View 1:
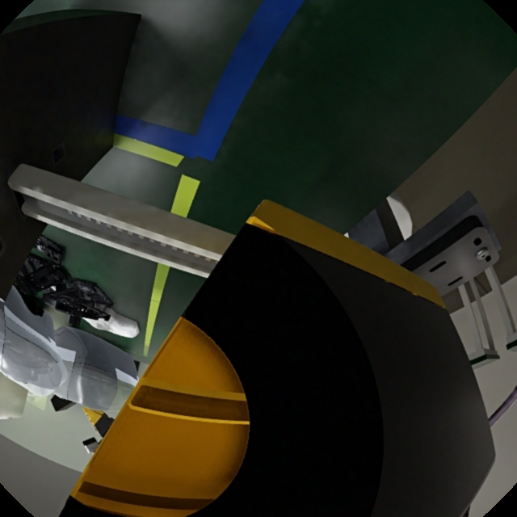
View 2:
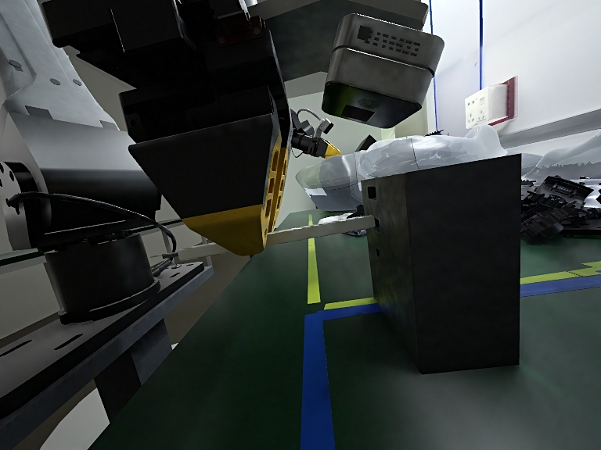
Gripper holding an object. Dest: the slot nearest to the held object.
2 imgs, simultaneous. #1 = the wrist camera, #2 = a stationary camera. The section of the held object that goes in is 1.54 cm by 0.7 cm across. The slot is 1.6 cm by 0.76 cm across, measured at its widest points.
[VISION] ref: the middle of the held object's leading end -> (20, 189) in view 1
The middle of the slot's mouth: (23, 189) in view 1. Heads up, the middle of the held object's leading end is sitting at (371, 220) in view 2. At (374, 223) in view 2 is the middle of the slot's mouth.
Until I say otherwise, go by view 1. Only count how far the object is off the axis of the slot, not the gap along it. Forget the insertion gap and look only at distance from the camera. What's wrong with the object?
Too close to the camera.
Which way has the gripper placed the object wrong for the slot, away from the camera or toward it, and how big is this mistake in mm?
Toward the camera, 5 mm.
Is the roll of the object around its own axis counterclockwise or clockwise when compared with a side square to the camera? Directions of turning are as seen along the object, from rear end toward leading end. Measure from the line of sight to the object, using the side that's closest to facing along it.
Clockwise
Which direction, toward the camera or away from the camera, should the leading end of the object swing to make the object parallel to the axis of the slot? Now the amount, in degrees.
Away, 1°
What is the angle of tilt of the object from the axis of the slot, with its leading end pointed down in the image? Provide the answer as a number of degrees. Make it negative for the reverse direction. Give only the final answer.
1
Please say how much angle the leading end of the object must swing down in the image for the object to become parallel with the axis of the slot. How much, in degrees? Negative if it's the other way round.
-1
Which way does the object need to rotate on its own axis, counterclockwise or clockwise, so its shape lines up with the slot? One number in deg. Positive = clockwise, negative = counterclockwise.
8
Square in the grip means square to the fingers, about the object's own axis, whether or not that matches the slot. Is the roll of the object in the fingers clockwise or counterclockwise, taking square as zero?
Counterclockwise
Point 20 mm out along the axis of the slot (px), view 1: (72, 208)
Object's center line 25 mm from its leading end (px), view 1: (89, 214)
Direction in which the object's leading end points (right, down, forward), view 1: [-0.89, -0.30, -0.35]
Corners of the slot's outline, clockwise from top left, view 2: (370, 216), (378, 219), (380, 232), (371, 227)
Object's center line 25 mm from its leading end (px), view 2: (329, 228)
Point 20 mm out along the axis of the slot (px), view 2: (341, 228)
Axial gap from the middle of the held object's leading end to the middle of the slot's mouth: 3 mm
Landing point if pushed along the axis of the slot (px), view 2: (376, 220)
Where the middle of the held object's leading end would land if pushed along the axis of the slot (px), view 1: (14, 186)
